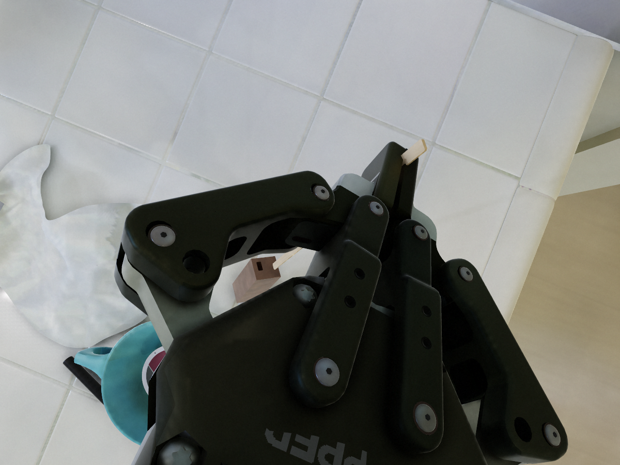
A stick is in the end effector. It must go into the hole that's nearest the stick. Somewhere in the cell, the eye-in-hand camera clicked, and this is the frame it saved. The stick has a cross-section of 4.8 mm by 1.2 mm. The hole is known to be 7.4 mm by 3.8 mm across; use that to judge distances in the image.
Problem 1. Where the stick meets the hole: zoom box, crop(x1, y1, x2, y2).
crop(230, 230, 330, 330)
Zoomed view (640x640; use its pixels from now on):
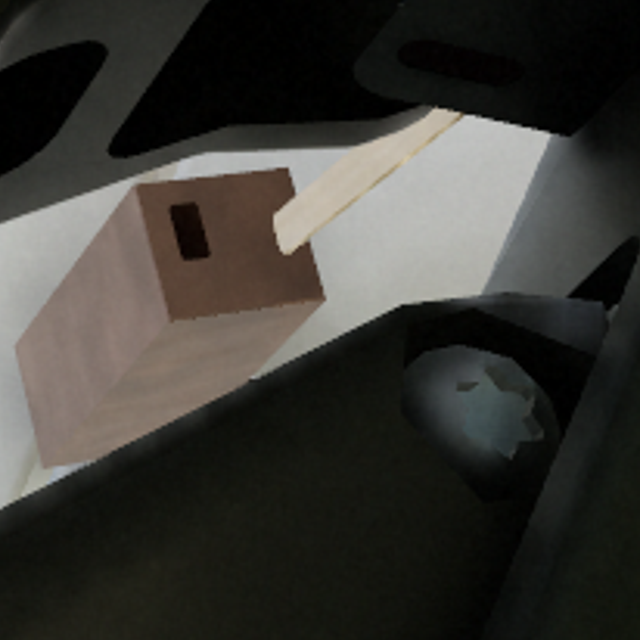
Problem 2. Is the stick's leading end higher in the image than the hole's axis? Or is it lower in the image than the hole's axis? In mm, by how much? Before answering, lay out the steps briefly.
Leading end at (281, 234), hole at (189, 231)
Gap along the axis ≈ 18.8 mm
Pushed straight in, it lands at (226, 296)
Its miss has a component of 57.8 px toward the bottom of the picture
Scale that way ≈ 7.6 px/mm
Offset = 57.8 / 7.6 = 7.6 mm
Answer: 7.6 mm lower
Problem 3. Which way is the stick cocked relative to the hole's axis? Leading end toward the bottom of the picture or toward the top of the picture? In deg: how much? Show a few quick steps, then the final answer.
Leading end at (281, 234)
30 mm back along its center line: (365, 166)
If it were straight, that would be at (380, 121)
The difference has a component of 45.0 px toward the bottom of the picture
At about 8.49 px/mm, that's 45.0 / 8.49 = 5.3 mm
Its back end leans asin(5.3 / 30) = 10° that way, so its leading end points toward the top of the picture
Answer: 10° up
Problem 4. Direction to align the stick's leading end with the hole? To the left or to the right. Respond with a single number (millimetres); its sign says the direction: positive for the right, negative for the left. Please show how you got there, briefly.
Leading end at (281, 234), hole at (189, 231)
Gap along the axis ≈ 18.8 mm
Pushed straight in, it lands at (226, 296)
Its miss has a component of 41.5 px to the right
Scale that way ≈ 8.06 px/mm
Offset = 41.5 / 8.06 = 5.1 mm
Answer: -5.1
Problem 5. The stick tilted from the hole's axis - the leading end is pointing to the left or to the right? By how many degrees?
3° right
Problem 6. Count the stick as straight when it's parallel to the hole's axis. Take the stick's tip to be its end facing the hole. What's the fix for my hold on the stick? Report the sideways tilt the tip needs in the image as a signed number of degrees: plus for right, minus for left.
-3°
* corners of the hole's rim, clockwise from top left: (167, 205), (196, 201), (211, 257), (182, 261)
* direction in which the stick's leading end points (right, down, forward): [-0.37, 0.31, 0.88]
